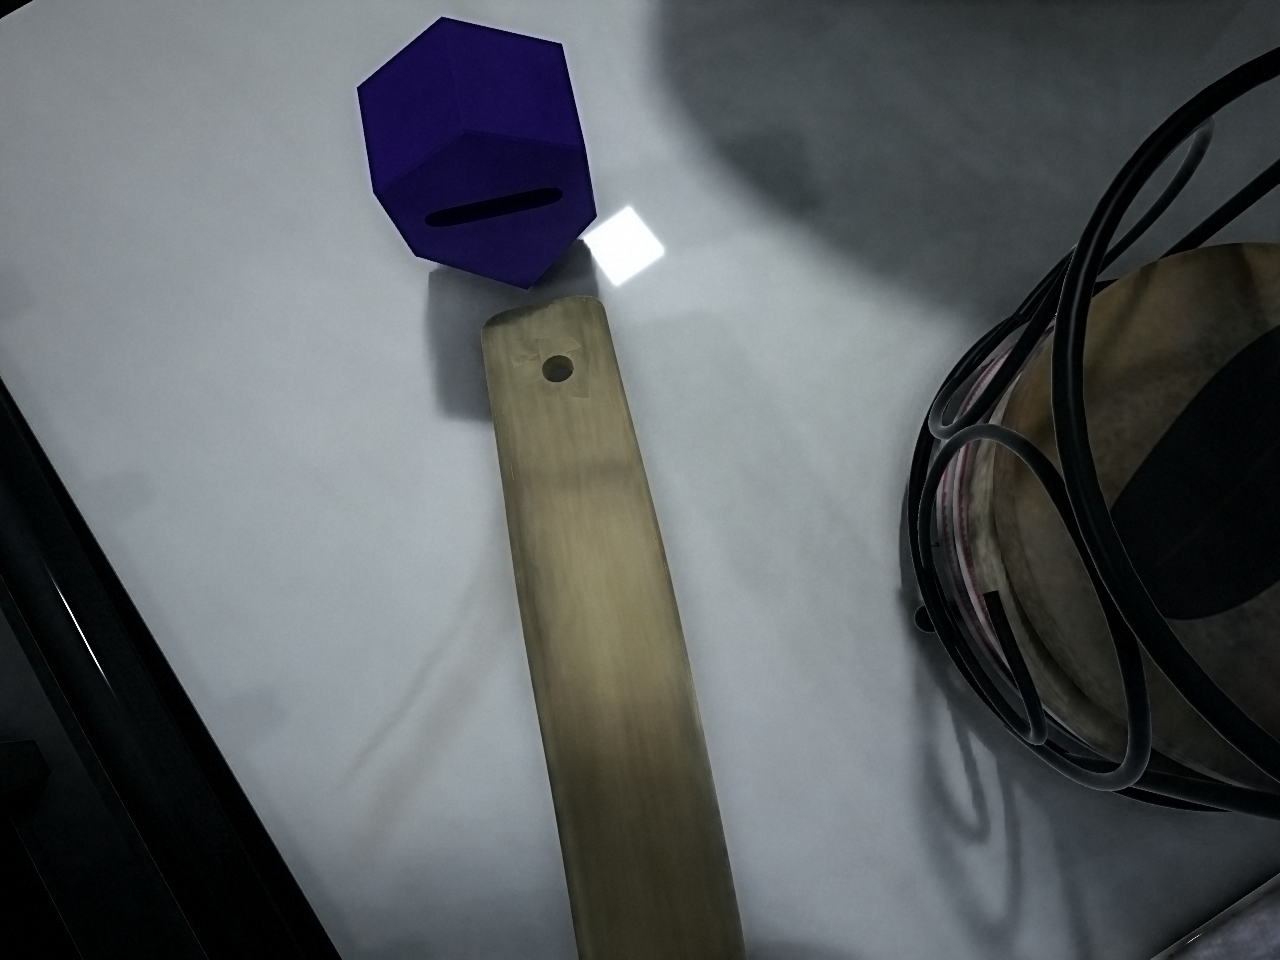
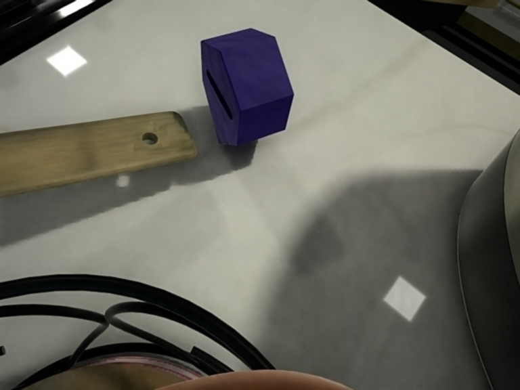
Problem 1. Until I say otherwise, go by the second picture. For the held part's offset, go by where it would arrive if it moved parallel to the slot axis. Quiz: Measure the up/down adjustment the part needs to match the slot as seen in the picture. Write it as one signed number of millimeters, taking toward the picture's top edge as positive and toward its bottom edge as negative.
+12 mm

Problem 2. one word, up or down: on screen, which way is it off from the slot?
down

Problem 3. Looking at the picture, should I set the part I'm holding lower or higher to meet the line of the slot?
higher

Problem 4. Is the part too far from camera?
Yes

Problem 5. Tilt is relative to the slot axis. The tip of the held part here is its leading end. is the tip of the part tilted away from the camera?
yes

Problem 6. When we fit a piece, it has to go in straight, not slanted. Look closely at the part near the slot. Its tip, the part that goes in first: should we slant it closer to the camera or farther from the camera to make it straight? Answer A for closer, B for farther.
A

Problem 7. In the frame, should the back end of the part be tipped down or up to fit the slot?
down

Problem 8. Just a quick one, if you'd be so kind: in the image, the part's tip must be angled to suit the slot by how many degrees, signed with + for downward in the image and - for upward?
-8°
